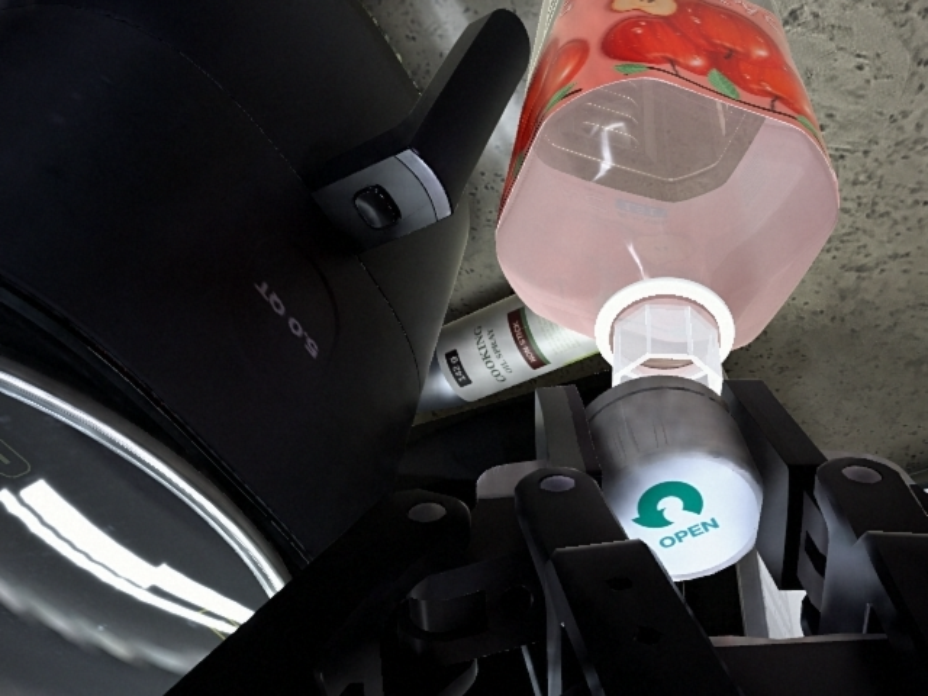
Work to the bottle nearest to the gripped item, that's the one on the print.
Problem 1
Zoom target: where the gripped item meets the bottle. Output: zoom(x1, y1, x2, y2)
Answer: zoom(398, 70, 928, 600)
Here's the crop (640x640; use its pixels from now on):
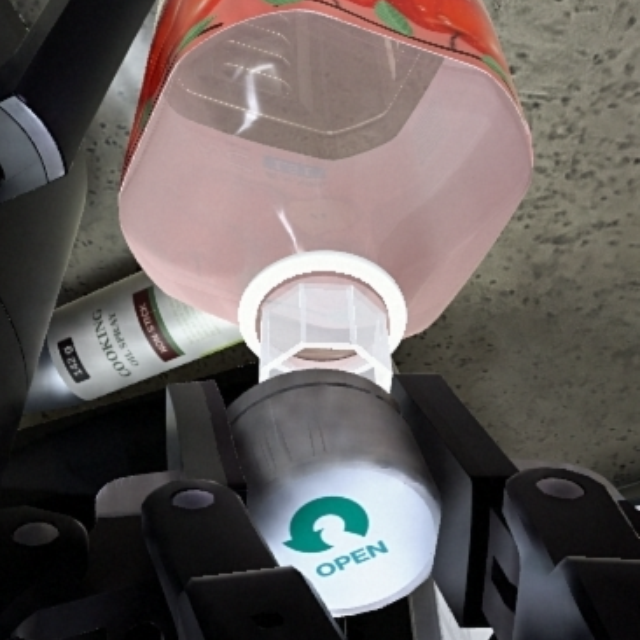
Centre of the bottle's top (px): (324, 391)
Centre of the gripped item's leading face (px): (308, 452)
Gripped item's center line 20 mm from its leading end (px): (333, 539)
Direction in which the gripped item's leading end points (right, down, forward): [0.01, -0.51, 0.86]
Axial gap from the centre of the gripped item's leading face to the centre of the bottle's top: 30 mm
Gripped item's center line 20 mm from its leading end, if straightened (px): (312, 556)
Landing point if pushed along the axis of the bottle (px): (303, 329)

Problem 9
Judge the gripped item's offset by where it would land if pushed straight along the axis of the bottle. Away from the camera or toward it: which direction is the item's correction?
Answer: Away from the camera.

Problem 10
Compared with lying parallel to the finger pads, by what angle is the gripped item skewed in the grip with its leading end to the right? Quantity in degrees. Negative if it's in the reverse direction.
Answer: 0

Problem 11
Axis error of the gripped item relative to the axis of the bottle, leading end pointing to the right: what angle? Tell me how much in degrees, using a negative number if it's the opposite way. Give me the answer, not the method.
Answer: -9

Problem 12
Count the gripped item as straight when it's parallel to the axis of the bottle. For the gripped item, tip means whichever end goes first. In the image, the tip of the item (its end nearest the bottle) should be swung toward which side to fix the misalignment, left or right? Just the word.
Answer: right

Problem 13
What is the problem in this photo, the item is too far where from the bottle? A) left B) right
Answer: A

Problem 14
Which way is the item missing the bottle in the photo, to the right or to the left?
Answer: It's missing it to the left.

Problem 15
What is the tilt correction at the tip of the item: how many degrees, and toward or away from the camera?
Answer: 9° toward the camera
